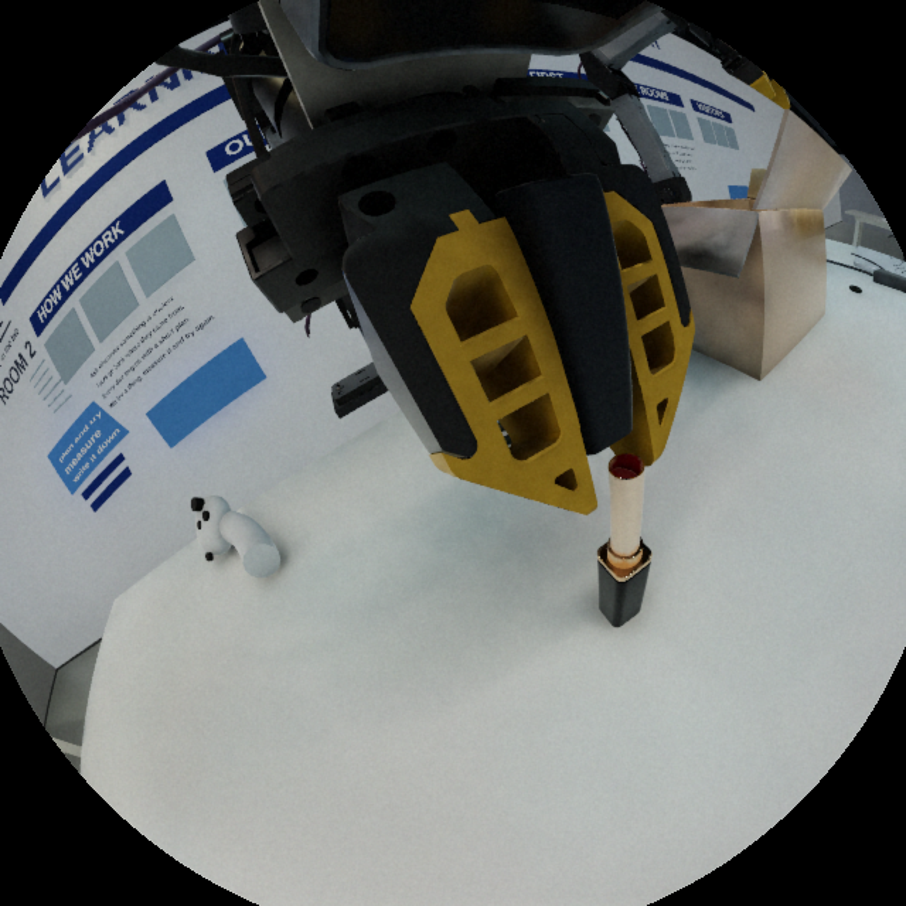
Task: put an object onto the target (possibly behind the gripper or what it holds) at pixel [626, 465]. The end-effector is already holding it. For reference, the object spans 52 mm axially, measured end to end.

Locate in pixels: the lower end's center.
[593, 427]

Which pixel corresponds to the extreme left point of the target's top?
[607, 466]

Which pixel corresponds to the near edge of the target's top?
[627, 479]

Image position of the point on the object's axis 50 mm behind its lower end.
[546, 193]

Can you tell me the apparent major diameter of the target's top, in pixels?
37 px

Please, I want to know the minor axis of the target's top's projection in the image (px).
27 px

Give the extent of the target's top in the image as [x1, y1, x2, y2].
[607, 452, 645, 479]

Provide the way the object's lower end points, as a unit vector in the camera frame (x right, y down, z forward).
[0.33, 0.73, 0.60]

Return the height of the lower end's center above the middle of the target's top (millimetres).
9.7 mm

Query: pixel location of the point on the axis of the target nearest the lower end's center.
[625, 433]

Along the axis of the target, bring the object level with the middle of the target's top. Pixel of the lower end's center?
[597, 458]

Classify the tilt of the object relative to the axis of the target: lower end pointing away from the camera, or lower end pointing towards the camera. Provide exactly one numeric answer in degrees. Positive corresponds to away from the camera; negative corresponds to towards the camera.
2

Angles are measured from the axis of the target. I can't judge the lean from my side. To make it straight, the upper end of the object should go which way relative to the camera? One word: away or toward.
away

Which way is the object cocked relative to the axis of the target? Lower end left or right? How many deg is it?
Left, 1°

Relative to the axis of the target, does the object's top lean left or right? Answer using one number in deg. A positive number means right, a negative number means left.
1

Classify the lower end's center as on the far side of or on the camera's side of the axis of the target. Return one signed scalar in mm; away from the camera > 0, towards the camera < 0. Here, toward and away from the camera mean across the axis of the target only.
3.2

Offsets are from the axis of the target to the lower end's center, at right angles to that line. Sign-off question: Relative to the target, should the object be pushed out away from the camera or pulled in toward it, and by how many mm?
In toward the camera, 3.2 mm

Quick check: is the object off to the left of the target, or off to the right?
It's off to the left.

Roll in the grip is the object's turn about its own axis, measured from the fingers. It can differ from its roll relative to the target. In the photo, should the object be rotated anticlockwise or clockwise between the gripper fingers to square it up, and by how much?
It should be rotated 3° anticlockwise between the fingers.

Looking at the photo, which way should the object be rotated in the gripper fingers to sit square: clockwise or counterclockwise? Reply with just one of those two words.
counterclockwise

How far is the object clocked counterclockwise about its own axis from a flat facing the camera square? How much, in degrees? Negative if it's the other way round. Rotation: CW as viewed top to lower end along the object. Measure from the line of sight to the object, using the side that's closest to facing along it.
36

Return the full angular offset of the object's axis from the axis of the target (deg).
2°
